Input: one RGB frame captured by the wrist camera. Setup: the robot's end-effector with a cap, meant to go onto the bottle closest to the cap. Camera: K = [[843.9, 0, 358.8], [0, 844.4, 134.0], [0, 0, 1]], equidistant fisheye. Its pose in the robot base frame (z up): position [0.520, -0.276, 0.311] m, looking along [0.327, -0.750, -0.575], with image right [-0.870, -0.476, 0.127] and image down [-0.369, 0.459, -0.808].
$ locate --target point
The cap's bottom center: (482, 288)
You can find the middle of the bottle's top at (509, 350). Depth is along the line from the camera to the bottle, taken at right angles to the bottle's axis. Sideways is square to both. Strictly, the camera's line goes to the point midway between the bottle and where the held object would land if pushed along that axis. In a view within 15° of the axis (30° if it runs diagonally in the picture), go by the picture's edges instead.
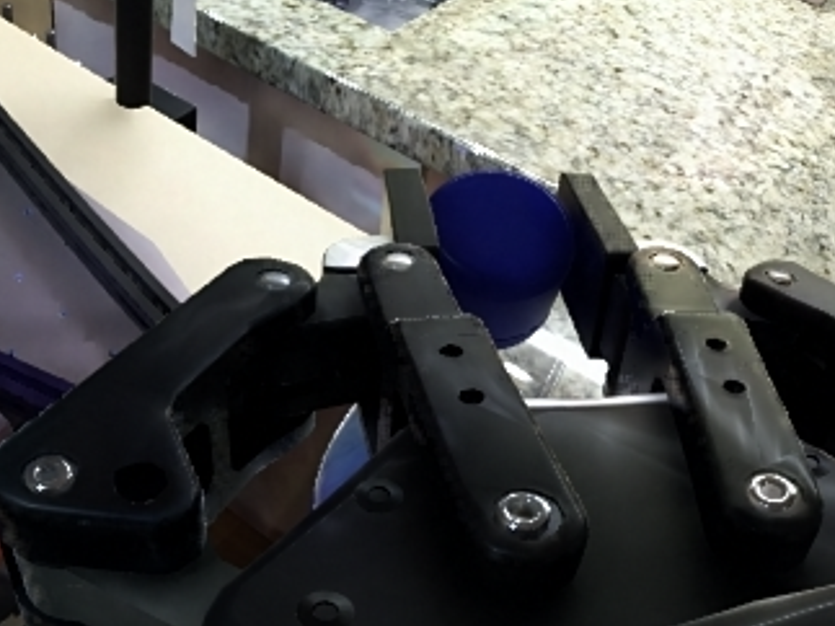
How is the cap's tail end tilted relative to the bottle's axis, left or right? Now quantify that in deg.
0°
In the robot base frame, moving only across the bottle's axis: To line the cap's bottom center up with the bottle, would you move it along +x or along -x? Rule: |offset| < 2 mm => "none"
-x
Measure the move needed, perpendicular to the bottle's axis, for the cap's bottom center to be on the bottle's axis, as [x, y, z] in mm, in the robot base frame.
[-9.9, 0.1, 0.0]
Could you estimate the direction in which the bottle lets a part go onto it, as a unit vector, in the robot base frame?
[0.00, 0.00, -1.00]
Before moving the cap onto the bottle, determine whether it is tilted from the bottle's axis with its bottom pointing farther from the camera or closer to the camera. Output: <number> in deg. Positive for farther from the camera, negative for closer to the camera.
12
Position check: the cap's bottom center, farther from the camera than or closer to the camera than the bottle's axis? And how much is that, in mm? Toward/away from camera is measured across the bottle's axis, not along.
farther, 1 mm
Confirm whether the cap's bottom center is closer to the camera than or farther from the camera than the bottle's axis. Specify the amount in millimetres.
farther, 1 mm
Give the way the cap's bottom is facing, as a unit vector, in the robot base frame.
[0.02, -0.21, -0.98]
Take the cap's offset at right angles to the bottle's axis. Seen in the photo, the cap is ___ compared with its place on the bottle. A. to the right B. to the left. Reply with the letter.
B
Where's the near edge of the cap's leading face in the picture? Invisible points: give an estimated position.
(460, 346)
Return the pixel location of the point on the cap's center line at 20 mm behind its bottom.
(498, 229)
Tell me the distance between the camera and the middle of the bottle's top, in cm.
18.4 cm
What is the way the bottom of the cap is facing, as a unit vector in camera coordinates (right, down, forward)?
[-0.04, 0.69, 0.73]
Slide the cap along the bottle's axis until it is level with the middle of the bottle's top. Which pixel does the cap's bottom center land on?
(468, 331)
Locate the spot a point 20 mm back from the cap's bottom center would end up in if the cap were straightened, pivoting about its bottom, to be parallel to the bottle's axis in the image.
(504, 215)
